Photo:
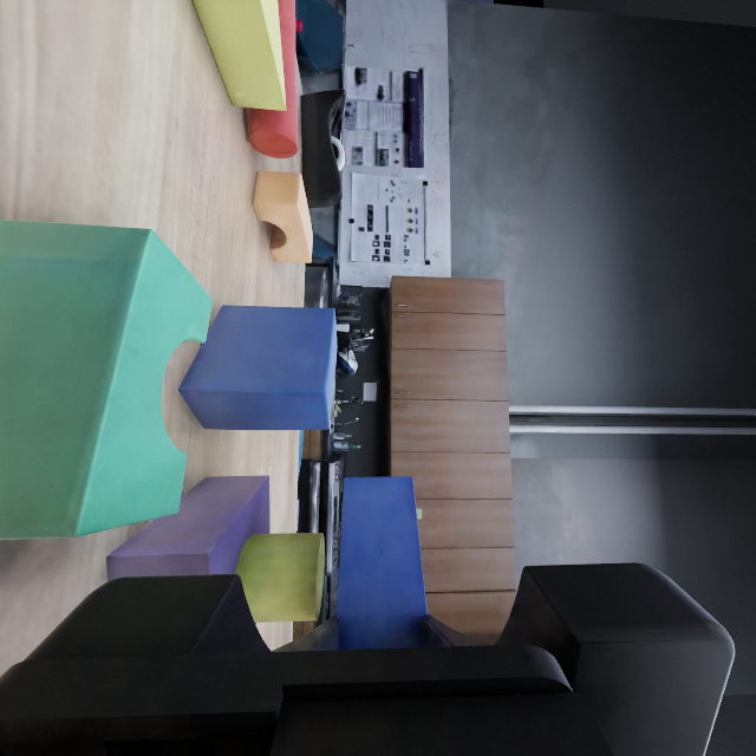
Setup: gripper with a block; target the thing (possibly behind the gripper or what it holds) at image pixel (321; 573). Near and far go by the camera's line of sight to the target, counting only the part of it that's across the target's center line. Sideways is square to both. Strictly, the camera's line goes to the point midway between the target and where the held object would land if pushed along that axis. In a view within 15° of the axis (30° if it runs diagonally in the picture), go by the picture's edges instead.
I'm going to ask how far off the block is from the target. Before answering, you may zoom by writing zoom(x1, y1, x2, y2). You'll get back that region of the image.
zoom(210, 440, 510, 740)
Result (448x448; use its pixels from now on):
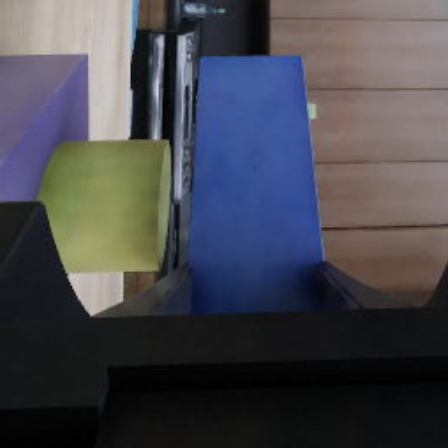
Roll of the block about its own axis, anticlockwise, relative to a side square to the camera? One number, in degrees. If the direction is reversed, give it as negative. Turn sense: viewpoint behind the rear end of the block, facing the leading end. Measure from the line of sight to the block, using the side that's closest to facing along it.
-10.9
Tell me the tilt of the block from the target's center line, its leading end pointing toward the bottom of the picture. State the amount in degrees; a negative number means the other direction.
0.0
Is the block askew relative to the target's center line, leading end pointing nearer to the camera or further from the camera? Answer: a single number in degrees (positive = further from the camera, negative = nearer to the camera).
3.0
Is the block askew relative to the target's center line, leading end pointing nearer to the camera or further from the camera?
Further
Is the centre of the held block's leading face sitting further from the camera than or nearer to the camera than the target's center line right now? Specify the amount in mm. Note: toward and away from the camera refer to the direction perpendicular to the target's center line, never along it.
Unclear from this view: somewhere between 11.0 mm nearer and 15.0 mm further. I'd look again from closer, or from another side.
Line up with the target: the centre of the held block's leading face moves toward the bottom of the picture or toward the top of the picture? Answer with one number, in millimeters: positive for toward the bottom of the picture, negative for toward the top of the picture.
-1.5
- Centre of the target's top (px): [165, 200]
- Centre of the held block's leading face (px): [202, 204]
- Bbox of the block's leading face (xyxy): [181, 53, 212, 354]
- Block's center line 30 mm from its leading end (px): [286, 202]
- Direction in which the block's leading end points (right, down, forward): [-1.00, 0.02, -0.01]
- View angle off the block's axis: 85.0 degrees
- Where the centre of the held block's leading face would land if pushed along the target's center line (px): [166, 205]
